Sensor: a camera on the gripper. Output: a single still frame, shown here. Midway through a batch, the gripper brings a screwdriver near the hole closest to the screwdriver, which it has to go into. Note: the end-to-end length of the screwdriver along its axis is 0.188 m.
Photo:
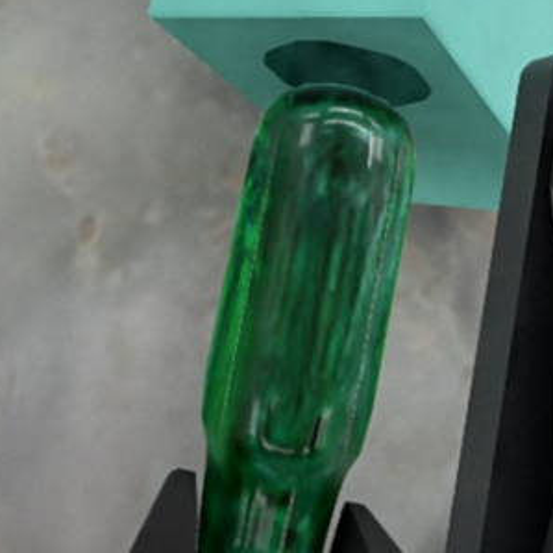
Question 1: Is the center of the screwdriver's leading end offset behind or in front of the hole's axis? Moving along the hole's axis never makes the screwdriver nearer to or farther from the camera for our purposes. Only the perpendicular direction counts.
in front
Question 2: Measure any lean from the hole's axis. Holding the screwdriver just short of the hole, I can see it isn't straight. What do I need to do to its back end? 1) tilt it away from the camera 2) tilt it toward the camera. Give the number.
2
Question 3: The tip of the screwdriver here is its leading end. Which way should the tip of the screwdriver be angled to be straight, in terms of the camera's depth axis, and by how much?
Away from the camera, 13°
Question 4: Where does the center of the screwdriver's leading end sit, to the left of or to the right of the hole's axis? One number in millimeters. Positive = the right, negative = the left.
+0.3
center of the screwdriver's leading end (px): [346, 88]
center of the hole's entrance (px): [346, 76]
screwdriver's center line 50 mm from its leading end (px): [278, 447]
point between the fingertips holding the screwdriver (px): [259, 524]
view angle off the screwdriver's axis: 83°
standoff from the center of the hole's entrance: 2.5 mm
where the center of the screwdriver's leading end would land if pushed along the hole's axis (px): [349, 72]
